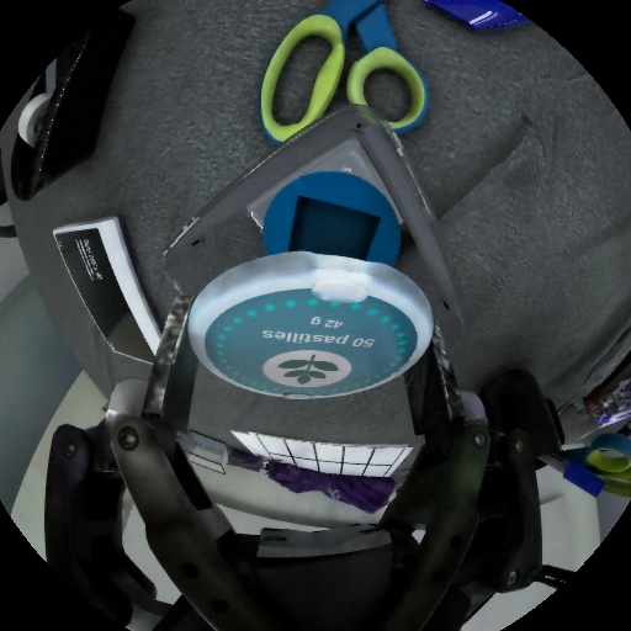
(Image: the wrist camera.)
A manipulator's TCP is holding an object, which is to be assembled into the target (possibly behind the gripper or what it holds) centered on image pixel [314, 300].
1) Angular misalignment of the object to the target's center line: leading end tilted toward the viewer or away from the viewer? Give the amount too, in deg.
Toward, 10 deg
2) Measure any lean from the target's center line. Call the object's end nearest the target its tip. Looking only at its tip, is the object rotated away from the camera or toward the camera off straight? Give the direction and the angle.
Toward the camera, 10°
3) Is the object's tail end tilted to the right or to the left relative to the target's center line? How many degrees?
Right, 12 deg
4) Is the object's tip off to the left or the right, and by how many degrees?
The left, 12°
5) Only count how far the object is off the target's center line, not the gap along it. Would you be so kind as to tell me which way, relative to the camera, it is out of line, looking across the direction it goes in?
Away from the camera
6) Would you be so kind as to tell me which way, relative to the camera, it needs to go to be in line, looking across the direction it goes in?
Toward the camera
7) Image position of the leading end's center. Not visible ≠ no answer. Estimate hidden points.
(311, 346)
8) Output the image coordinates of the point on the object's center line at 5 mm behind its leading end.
(311, 360)
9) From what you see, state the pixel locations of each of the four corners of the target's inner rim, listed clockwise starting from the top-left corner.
(158, 262), (365, 100), (469, 342), (291, 393)
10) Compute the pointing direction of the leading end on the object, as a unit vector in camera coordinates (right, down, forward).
[-0.03, -0.80, 0.60]
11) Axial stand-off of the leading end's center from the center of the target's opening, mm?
17.9 mm
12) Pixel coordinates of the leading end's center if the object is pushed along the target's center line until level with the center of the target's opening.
(318, 311)
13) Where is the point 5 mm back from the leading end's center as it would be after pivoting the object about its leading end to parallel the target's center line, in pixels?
(308, 358)
